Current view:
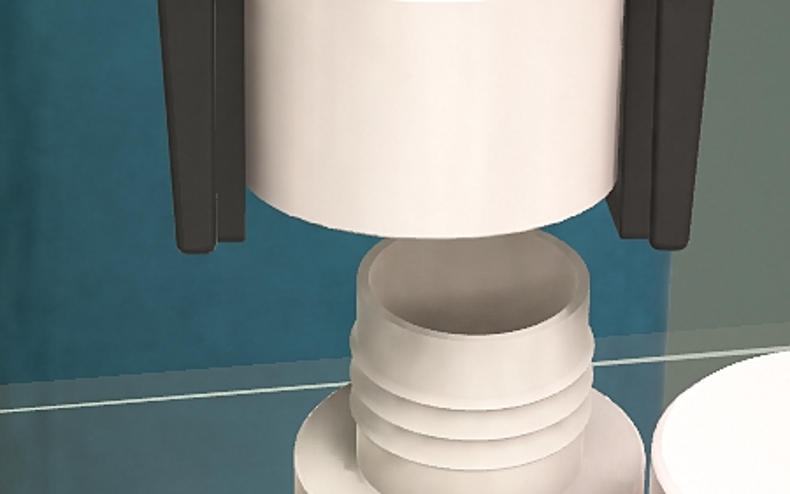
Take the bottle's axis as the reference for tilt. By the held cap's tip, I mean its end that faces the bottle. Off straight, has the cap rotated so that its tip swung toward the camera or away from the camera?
Toward the camera

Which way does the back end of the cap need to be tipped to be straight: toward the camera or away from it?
The back end needs to be tipped toward the camera.

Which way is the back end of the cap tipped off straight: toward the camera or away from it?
The back end is tipped away from the camera.

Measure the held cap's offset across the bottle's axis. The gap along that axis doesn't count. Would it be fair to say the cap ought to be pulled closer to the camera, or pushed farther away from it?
pushed

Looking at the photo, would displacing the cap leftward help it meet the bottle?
No

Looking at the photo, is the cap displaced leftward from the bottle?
Yes

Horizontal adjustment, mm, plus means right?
5.1 mm
